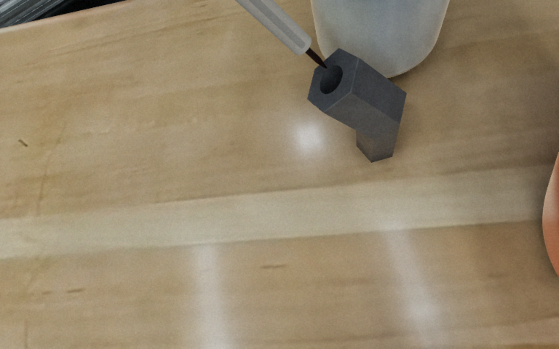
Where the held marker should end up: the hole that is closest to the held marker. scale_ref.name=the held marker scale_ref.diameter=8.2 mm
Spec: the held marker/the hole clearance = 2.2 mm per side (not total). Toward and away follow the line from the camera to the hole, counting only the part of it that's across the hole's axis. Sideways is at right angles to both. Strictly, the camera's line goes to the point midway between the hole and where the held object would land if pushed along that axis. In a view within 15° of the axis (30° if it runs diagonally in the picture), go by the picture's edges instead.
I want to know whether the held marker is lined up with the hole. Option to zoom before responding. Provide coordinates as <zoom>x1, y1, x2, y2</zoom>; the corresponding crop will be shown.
<zoom>260, 10, 370, 120</zoom>
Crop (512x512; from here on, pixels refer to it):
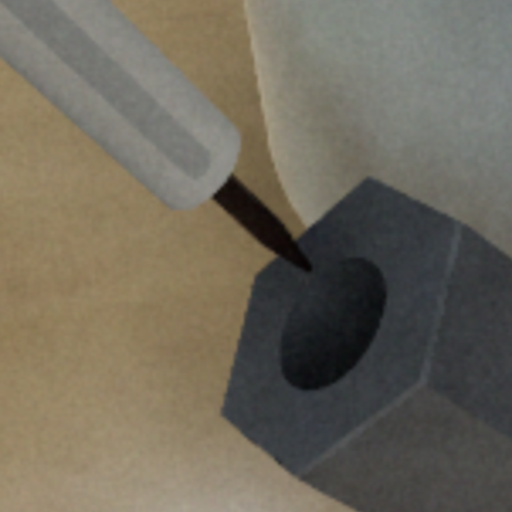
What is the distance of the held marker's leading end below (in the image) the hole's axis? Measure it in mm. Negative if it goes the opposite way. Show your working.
Leading end at [309, 269], hole at [331, 324]
Gap along the axis ≈ 3.4 mm
Pushed straight in, it lands at [334, 285]
Its miss has a component of 34.2 px toward the top of the picture
Scale that way ≈ 11.79 px/mm
Offset = 34.2 / 11.79 = 2.9 mm
Answer: -2.9
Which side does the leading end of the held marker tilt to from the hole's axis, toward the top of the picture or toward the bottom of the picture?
down
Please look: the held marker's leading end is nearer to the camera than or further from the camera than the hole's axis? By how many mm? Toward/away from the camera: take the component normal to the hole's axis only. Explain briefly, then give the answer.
Leading end at [309, 269], hole at [331, 324]
Gap along the axis ≈ 3.4 mm
Pushed straight in, it lands at [334, 285]
Its miss has a component of 17.3 px further from the camera
Scale that way ≈ 6.79 px/mm
Offset = 17.3 / 6.79 = 2.5 mm
Answer: further, 2.5 mm
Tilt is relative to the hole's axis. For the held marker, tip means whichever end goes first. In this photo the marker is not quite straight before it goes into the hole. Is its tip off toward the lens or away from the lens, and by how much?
Away from the lens, 5°
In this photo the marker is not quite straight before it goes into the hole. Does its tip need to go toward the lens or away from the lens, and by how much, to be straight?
Toward the lens, 5°
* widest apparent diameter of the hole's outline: 148 px
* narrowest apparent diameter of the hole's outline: 86 px
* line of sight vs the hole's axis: 52°
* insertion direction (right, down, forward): [0.76, 0.26, 0.60]
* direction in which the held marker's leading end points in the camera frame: [0.65, 0.31, 0.69]
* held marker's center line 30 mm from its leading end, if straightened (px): [44, 95]
